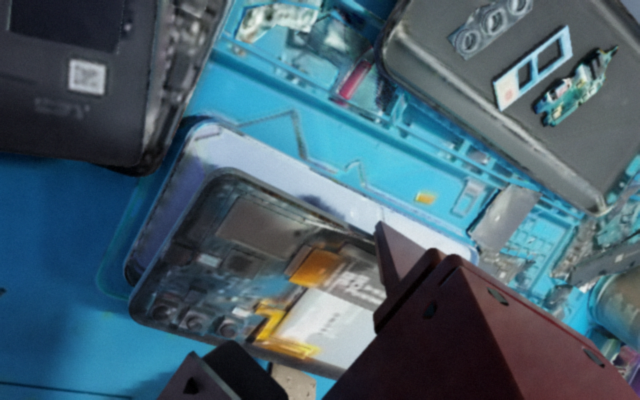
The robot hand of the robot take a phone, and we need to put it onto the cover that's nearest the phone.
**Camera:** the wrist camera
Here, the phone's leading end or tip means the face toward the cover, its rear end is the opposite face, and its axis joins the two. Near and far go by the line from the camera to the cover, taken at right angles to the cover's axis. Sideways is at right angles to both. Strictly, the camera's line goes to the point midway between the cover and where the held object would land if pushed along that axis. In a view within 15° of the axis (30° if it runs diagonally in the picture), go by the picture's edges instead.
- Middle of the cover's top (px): (327, 266)
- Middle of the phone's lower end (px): (340, 304)
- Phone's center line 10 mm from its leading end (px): (347, 321)
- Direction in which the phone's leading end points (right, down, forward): [-0.22, -0.52, 0.82]
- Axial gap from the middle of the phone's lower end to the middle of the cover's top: 19 mm
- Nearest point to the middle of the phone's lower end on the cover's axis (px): (343, 288)
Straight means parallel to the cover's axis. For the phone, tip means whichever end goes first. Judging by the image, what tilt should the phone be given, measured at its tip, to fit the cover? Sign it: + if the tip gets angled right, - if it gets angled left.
-11°
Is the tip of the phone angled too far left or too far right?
Too far right
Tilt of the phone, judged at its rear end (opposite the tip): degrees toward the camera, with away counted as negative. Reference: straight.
-4°
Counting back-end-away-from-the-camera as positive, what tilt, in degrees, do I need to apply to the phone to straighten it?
-4 degrees
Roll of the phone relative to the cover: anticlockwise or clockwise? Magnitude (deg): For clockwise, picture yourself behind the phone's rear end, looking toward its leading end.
Clockwise, 1 deg
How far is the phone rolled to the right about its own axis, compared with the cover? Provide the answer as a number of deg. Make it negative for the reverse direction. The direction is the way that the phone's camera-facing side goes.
1
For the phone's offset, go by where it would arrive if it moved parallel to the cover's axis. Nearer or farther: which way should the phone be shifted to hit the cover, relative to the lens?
Nearer
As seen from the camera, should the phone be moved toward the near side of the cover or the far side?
near
